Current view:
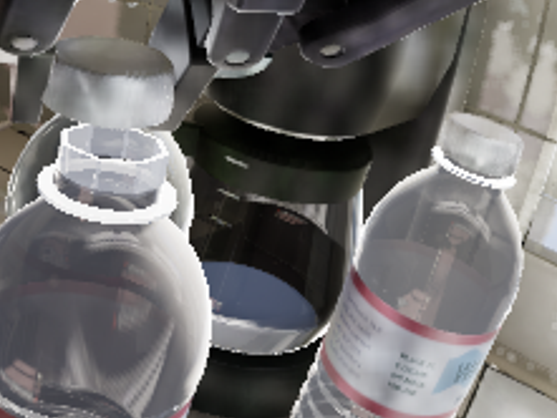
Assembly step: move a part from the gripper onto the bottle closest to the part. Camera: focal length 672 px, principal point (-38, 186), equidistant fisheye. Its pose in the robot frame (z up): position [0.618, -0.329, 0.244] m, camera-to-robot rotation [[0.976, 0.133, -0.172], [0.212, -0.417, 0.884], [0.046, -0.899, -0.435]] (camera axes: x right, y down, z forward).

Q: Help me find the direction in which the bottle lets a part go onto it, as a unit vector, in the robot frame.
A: [0.00, 0.00, -1.00]
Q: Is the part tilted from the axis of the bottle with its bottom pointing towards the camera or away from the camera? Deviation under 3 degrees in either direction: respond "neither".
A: Away
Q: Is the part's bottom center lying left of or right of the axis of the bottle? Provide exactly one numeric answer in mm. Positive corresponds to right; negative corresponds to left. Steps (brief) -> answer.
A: Bottom at (105, 101), bottle at (114, 141)
Gap along the axis ≈ 6.2 mm
Pushed straight on, it lands at (102, 127)
Its miss has a component of 13.9 px left
Scale that way ≈ 4.44 px/mm
Offset = 13.9 / 4.44 = 3.1 mm
Answer: -3.1
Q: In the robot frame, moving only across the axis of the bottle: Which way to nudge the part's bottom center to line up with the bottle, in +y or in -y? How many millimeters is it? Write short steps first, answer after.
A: Move right ≈ 3.1 mm, along [1.00, -0.04, 0.00]
Move away from the camera ≈ -8.2 mm, along [0.04, 1.00, 0.00]
y: 3.1 × -0.04 + -8.2 × 1.0 = -8.3 mm
Answer: 8.3 mm -y
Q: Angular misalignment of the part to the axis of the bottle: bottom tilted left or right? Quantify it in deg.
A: 0 degrees
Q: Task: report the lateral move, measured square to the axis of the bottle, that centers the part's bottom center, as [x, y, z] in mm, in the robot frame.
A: [2.8, -8.3, 0.0]
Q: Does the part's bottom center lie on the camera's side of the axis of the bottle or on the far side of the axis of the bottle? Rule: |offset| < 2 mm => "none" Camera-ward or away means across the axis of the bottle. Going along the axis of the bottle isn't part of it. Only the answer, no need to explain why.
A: Far side
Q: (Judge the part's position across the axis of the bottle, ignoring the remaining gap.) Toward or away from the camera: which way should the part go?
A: Toward the camera
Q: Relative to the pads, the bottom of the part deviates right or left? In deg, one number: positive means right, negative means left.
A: 0
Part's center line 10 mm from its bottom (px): (111, 60)
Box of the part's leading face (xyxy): [40, 77, 170, 130]
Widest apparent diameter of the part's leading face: 131 px
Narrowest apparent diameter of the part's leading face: 50 px
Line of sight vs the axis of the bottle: 69 degrees
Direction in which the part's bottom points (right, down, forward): [-0.03, 0.86, 0.50]
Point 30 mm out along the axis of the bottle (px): (131, 6)
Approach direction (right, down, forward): [-0.05, 0.90, 0.44]
